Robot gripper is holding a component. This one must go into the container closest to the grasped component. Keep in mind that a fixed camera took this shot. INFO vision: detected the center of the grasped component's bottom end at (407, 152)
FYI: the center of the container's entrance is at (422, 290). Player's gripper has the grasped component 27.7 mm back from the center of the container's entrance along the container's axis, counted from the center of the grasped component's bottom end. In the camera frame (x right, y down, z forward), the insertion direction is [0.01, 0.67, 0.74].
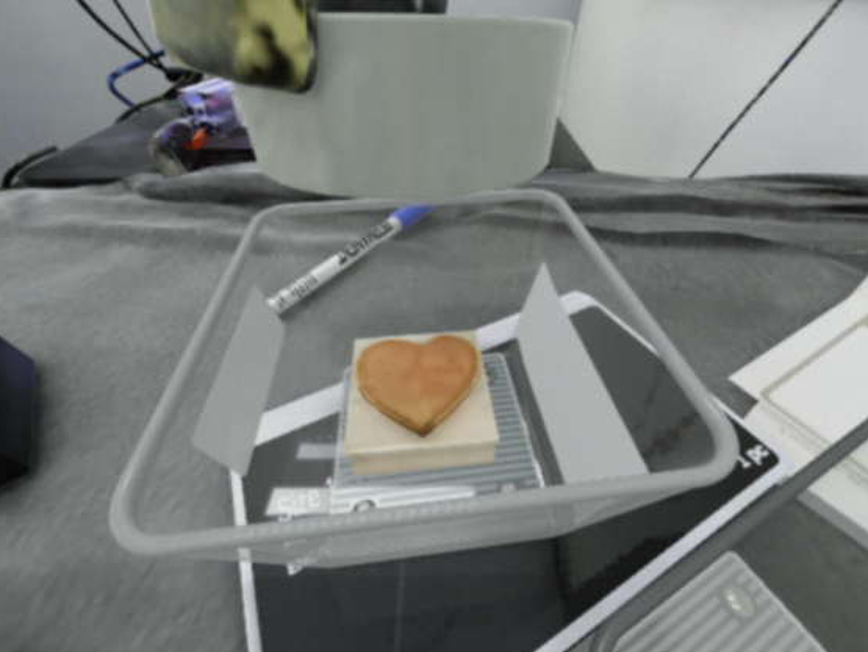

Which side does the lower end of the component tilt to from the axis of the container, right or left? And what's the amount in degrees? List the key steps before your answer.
Lower end at (407, 152)
10 mm back along its center line: (404, 89)
If it were straight, that would be at (402, 91)
The difference has a component of 1.5 px right
At about 5.69 px/mm, that's 1.5 / 5.69 = 0.3 mm
Its top leans asin(0.3 / 10) = 2° that way, so its lower end points left
Answer: 2° left
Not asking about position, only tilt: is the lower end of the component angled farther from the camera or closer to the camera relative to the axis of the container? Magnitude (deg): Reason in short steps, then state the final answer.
Lower end at (407, 152)
10 mm back along its center line: (404, 89)
If it were straight, that would be at (402, 91)
The difference has a component of 1.7 px farther from the camera
At about 1.45 px/mm, that's 1.7 / 1.45 = 1.2 mm
Its top leans asin(1.2 / 10) = 7° that way, so its lower end points closer to the camera
Answer: 7° closer
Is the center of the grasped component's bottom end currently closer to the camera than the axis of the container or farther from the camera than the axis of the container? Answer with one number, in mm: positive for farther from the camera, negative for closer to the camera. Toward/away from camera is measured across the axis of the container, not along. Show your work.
Lower end at (407, 152), container at (422, 290)
Gap along the axis ≈ 27.7 mm
Pushed straight in, it lands at (416, 268)
Its miss has a component of 22.6 px farther from the camera
Scale that way ≈ 2.52 px/mm
Offset = 22.6 / 2.52 = 9.0 mm
Answer: +9.0
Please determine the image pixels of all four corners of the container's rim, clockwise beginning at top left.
(263, 207), (551, 189), (750, 461), (98, 544)
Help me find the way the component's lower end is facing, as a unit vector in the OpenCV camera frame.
[-0.01, 0.76, 0.65]
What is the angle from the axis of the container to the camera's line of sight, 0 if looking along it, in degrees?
50
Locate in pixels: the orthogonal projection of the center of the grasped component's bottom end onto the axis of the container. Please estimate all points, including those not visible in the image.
(414, 170)
